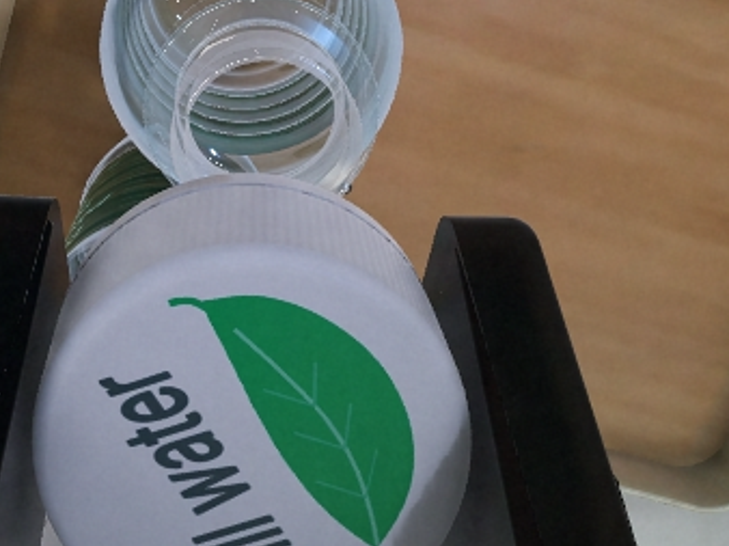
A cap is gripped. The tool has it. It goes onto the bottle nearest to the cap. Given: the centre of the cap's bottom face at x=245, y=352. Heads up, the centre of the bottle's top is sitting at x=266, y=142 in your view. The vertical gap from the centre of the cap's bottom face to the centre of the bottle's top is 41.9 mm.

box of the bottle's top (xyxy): [169, 47, 363, 234]
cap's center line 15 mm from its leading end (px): x=251, y=456
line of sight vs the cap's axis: 28°
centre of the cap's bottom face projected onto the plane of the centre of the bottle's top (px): x=236, y=189
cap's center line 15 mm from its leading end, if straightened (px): x=250, y=460
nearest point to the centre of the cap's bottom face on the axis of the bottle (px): x=290, y=283

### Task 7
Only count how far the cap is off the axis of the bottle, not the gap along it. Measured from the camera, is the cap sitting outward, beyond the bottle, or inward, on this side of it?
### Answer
Outward

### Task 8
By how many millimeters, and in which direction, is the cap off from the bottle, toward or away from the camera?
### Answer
6.0 mm away from the camera

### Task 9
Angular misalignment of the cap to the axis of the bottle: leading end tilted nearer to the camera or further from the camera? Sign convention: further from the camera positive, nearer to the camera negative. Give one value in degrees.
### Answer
1

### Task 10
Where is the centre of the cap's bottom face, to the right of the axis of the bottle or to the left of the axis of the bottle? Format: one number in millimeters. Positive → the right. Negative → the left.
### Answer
-4.5

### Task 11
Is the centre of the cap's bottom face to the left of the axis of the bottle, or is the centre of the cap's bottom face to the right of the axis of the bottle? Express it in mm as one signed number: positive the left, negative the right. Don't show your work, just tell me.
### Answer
4.5
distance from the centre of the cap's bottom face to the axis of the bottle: 7.5 mm
